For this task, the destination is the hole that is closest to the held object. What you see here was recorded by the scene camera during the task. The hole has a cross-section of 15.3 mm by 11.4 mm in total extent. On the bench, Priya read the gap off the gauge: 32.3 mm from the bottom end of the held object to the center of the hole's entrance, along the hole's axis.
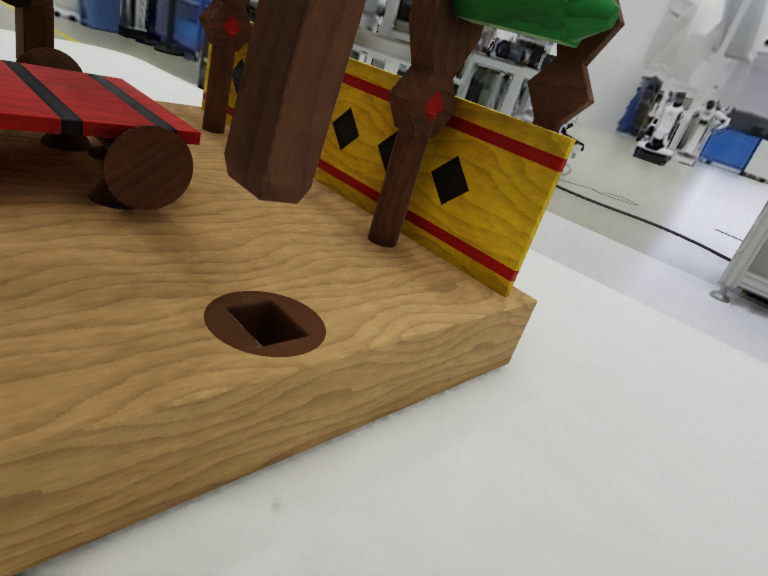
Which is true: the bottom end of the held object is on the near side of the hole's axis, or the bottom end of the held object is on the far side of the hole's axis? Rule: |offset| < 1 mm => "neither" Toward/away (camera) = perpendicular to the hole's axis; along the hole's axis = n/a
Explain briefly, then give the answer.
Lower end at (262, 190), hole at (267, 321)
Gap along the axis ≈ 32.3 mm
Pushed straight in, it lands at (237, 328)
Its miss has a component of 12.3 px to the near side
Scale that way ≈ 2.36 px/mm
Offset = 12.3 / 2.36 = 5.2 mm
=> Near side

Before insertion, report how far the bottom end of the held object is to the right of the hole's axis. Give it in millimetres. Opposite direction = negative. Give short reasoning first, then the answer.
Lower end at (262, 190), hole at (267, 321)
Gap along the axis ≈ 32.3 mm
Pushed straight in, it lands at (237, 328)
Its miss has a component of 27.8 px left
Scale that way ≈ 4.53 px/mm
Offset = 27.8 / 4.53 = 6.1 mm
=> -6.1

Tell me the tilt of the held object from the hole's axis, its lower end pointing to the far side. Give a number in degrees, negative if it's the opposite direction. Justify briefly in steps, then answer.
Lower end at (262, 190)
20 mm back along its center line: (289, 85)
If it were straight, that would be at (281, 84)
The difference has a component of 0.7 px to the far side
At about 0.69 px/mm, that's 0.7 / 0.69 = 1.0 mm
Its tail end leans asin(1.0 / 20) = 3° that way, so its lower end points to the near side
=> -3

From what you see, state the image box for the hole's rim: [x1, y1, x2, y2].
[227, 300, 307, 344]

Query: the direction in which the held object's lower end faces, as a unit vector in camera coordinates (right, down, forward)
[-0.33, 0.87, 0.36]

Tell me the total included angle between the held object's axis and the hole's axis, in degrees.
5°
